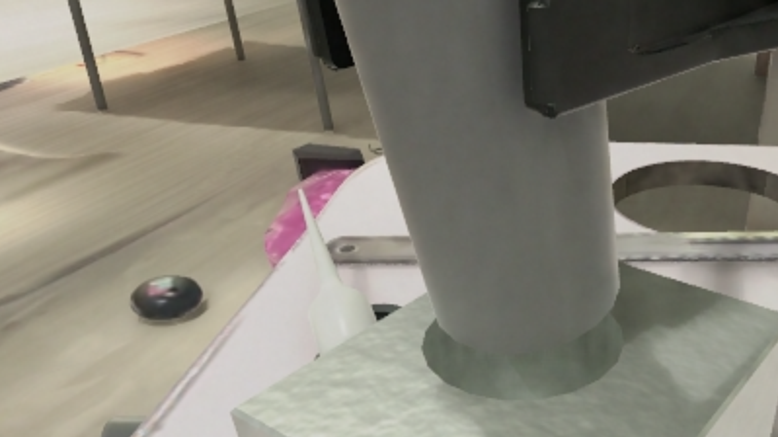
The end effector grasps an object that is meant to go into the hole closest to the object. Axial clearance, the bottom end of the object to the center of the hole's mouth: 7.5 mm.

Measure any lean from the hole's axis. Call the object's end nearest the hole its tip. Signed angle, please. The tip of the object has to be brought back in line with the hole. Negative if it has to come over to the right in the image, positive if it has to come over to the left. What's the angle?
7°

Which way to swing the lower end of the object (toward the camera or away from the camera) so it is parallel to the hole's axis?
toward

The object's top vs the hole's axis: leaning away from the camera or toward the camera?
toward
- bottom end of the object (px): (525, 288)
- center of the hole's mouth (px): (523, 337)
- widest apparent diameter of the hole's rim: 200 px
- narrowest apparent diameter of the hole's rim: 112 px
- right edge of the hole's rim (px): (623, 334)
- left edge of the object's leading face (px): (432, 300)
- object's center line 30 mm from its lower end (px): (486, 84)
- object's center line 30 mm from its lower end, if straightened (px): (517, 69)
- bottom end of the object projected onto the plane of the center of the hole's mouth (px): (527, 331)
